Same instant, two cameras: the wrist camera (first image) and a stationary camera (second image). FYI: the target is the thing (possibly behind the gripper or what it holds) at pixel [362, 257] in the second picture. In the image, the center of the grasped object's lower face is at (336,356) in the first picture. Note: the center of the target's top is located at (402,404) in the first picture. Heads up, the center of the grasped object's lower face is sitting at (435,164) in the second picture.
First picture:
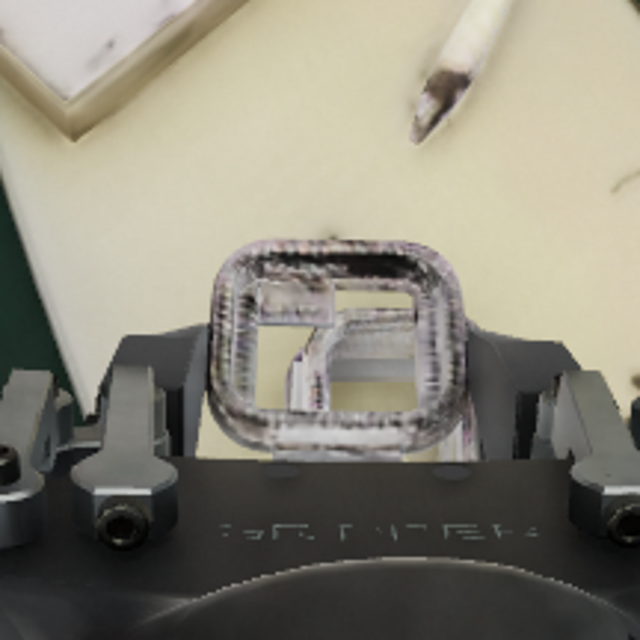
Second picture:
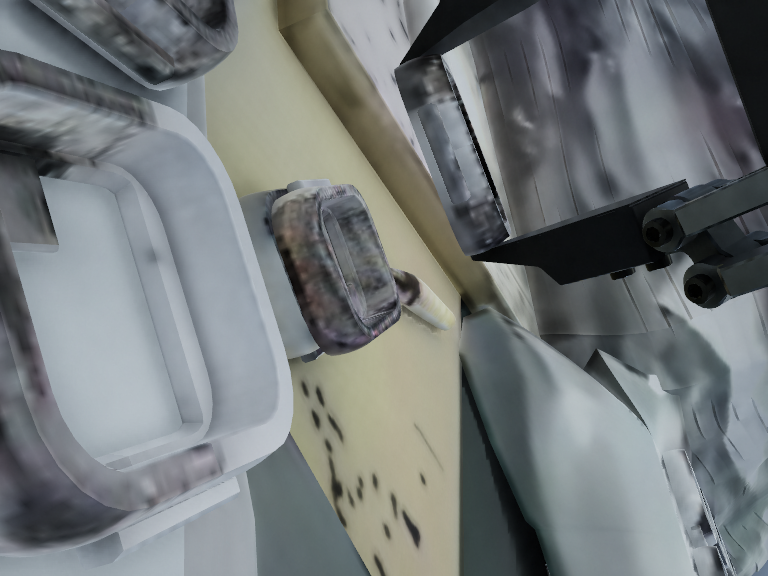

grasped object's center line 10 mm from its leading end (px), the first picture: (338,333)
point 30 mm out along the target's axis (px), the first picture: (419,356)
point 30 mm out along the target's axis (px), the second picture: (468,219)
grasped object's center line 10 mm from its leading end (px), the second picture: (471,149)
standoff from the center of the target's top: 26.6 mm
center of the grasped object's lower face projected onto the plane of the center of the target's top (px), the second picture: (342,199)
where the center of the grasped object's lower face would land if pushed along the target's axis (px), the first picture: (328,399)
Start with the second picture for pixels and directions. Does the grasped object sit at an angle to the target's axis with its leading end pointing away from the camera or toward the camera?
toward
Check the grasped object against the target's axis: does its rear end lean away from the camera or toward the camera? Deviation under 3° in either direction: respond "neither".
away
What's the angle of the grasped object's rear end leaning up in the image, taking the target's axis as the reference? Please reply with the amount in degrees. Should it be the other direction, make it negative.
1
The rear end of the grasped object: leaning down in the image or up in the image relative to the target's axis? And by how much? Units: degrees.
up, 1°
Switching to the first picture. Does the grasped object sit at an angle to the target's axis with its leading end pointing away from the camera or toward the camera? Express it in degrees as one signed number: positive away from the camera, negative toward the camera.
-5
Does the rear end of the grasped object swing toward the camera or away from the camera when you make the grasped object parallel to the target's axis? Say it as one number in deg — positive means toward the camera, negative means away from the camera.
5
